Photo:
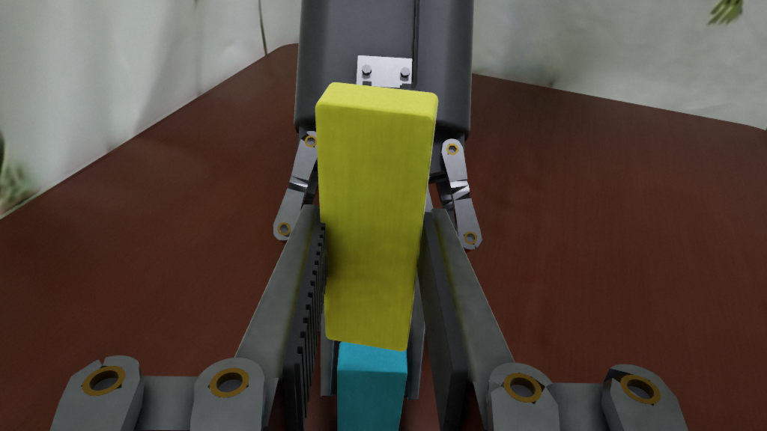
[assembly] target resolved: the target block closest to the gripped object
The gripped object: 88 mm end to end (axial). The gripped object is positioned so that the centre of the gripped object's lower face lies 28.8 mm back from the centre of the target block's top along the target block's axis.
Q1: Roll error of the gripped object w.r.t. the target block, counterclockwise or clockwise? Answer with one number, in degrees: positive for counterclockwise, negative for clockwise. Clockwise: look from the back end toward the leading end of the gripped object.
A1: -10
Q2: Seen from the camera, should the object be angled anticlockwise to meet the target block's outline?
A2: Yes
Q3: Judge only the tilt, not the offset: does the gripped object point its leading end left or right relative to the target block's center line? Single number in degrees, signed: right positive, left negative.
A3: 1
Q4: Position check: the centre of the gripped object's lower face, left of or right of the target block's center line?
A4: Left
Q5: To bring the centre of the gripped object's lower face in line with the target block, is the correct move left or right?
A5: Right
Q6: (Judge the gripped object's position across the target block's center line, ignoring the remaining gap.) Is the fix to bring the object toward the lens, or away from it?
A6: Away from the lens, 9.6 mm.
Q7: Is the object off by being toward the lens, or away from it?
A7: Toward the lens, 9.6 mm.
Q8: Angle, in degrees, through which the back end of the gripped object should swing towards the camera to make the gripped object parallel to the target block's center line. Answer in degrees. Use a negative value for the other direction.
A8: 2
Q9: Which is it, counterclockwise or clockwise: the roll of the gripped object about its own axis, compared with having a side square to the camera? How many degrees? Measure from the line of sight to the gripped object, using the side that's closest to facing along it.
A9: Clockwise, 9 degrees
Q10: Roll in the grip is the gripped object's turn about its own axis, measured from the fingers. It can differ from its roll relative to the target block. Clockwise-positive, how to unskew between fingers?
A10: -10°
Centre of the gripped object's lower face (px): (368, 331)
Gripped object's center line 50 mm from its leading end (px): (373, 221)
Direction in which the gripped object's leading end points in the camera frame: [-0.05, 0.79, 0.61]
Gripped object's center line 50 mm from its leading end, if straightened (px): (375, 224)
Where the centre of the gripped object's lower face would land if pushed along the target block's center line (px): (366, 376)
